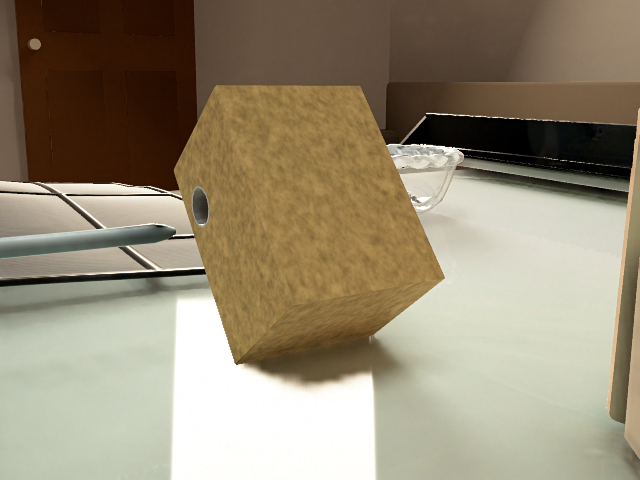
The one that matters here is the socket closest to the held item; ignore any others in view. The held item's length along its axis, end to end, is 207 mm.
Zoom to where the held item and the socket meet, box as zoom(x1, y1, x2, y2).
zoom(100, 140, 250, 290)
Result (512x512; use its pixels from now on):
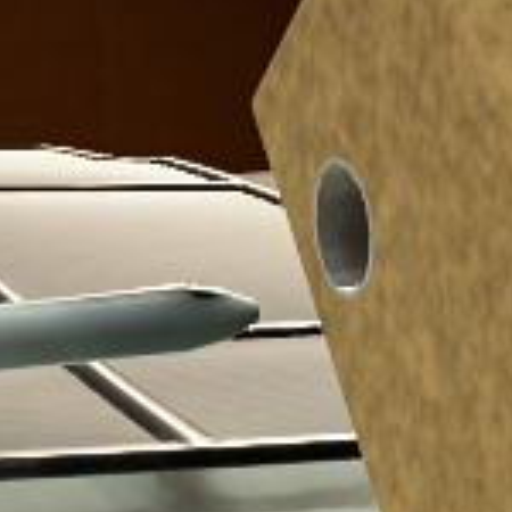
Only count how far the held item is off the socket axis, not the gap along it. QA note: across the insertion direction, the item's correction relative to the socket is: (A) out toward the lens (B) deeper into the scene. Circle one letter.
B
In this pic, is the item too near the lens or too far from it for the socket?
Too near
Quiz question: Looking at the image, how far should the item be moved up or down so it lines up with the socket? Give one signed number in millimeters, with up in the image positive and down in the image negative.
+6.0 mm
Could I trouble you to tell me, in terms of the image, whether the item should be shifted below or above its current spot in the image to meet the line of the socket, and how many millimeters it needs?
Above, 6.0 mm
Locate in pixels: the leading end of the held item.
[257, 311]
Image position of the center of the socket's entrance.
[342, 227]
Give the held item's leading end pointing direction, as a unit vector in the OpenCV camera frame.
[0.86, -0.10, 0.51]
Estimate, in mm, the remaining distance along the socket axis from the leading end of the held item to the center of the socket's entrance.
9.0 mm
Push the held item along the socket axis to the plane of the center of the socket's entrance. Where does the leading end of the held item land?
[361, 300]
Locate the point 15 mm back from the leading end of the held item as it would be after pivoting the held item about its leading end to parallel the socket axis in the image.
[71, 331]
